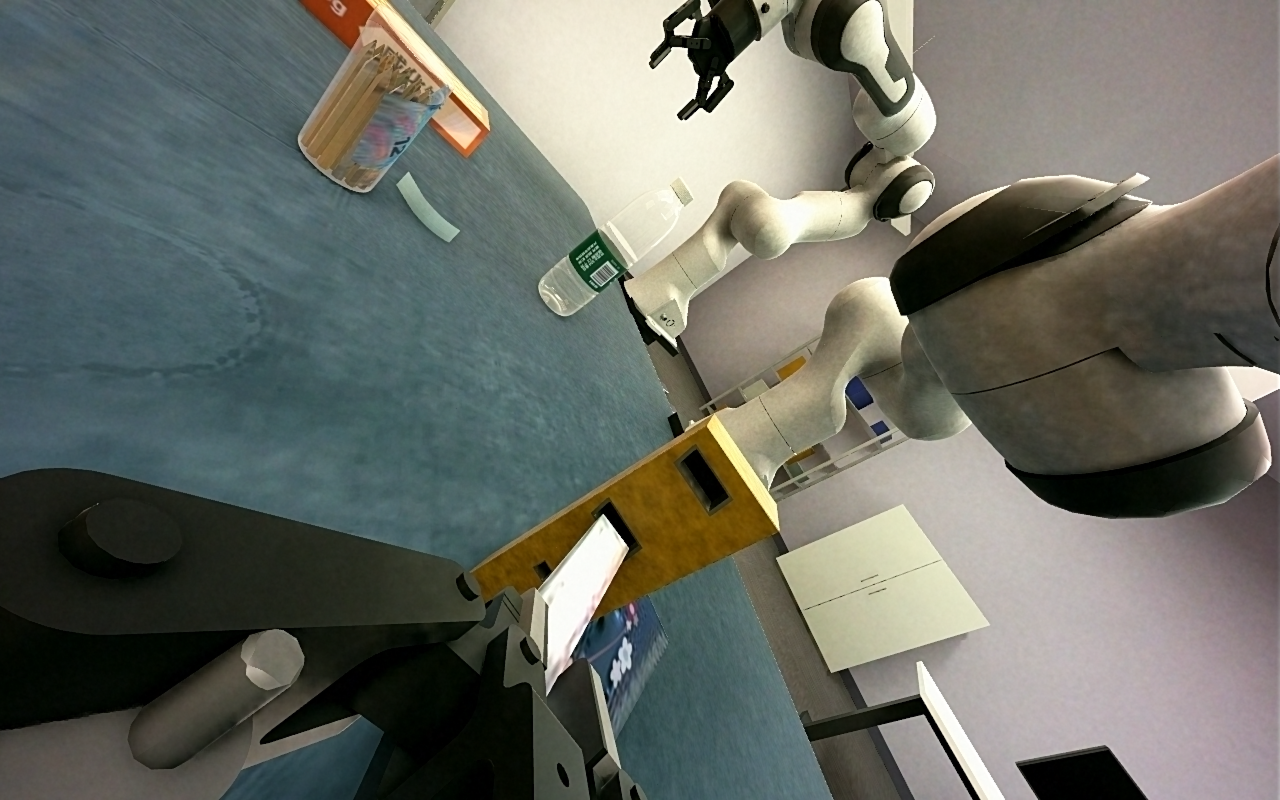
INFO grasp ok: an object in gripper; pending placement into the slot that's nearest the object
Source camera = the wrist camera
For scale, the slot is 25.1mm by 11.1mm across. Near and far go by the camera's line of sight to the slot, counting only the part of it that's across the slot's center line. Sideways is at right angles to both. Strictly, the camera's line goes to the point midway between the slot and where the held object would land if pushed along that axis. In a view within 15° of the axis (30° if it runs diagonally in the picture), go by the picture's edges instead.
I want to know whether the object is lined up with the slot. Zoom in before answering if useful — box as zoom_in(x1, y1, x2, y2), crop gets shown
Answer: zoom_in(530, 430, 760, 660)
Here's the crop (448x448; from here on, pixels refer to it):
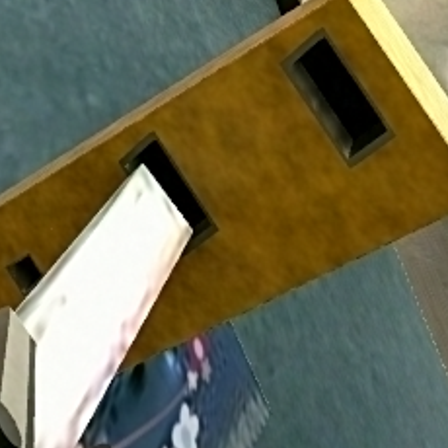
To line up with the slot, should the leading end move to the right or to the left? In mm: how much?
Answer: 0 mm
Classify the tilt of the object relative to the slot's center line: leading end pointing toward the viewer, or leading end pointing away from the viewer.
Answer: Toward
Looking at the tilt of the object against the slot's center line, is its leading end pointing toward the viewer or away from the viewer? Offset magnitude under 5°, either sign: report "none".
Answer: Toward
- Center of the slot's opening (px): (167, 194)
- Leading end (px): (158, 203)
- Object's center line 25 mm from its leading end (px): (108, 276)
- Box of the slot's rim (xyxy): [125, 140, 210, 249]
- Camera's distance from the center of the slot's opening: 18.4 cm
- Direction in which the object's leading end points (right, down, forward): [0.33, -0.26, 0.91]
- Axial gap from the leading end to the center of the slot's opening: 5 mm
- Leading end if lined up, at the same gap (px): (159, 205)
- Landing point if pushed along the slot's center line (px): (166, 193)
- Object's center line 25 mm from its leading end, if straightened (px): (112, 263)
